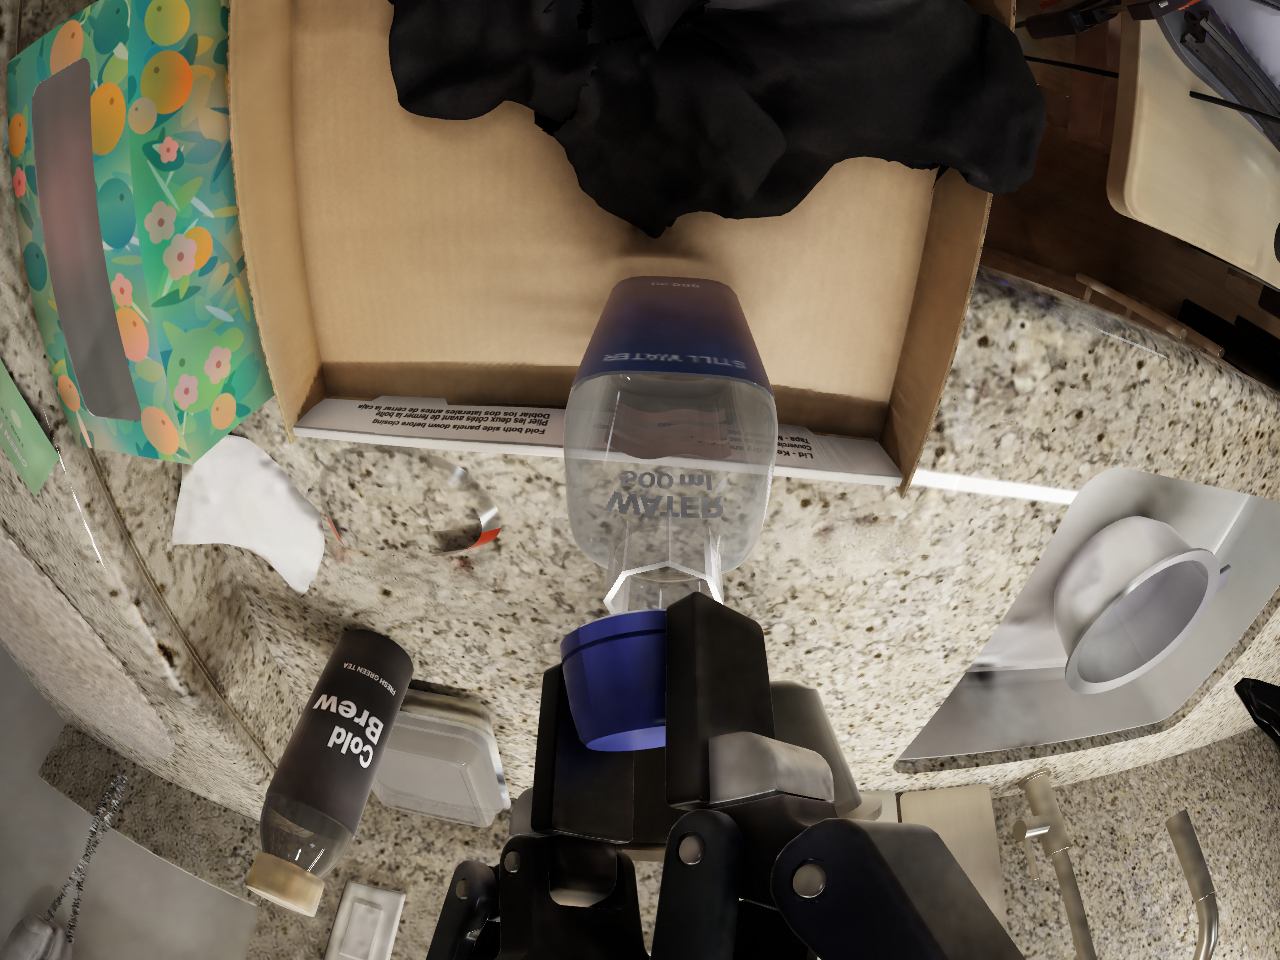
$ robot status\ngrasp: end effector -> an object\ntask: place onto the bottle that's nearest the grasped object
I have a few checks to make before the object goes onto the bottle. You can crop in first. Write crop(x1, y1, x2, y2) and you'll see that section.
crop(430, 420, 770, 760)
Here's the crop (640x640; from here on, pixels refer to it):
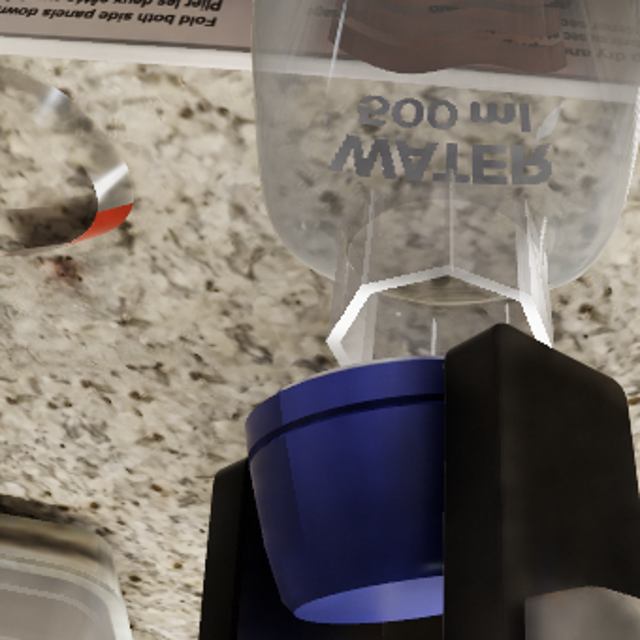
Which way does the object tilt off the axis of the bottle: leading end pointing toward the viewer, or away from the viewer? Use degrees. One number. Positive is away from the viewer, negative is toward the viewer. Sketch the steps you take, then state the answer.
If it were straight, the object would be seen about 50° from end-on
It's seen about 70° from end-on
Its back end leans 70 - 50 = 20° away from the viewer, so its leading end points toward the viewer
Final answer: -20
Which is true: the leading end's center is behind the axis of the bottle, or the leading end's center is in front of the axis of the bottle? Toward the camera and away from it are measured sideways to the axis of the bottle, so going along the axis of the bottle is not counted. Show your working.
Leading end at (387, 408), bottle at (441, 349)
Gap along the axis ≈ 8.6 mm
Pushed straight on, it lands at (391, 351)
Its miss has a component of 4.7 px away from the viewer
Scale that way ≈ 5.94 px/mm
Offset = 4.7 / 5.94 = 0.8 mm
Final answer: Behind
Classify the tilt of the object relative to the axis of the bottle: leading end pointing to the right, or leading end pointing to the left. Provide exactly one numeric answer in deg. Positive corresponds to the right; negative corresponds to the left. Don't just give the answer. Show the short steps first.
Leading end at (387, 408)
20 mm back along its center line: (413, 586)
If it were straight, that would be at (376, 563)
The difference has a component of 37.6 px to the right
At about 10.1 px/mm, that's 37.6 / 10.1 = 3.7 mm
Its back end leans asin(3.7 / 20) = 11° that way, so its leading end points to the left
Final answer: -11
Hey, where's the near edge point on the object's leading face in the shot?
(398, 351)
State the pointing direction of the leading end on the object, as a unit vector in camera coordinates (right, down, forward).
[-0.13, -0.81, 0.58]
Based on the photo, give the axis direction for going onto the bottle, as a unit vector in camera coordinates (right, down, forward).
[0.05, -0.56, 0.83]
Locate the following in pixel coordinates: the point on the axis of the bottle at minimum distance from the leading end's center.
(439, 406)
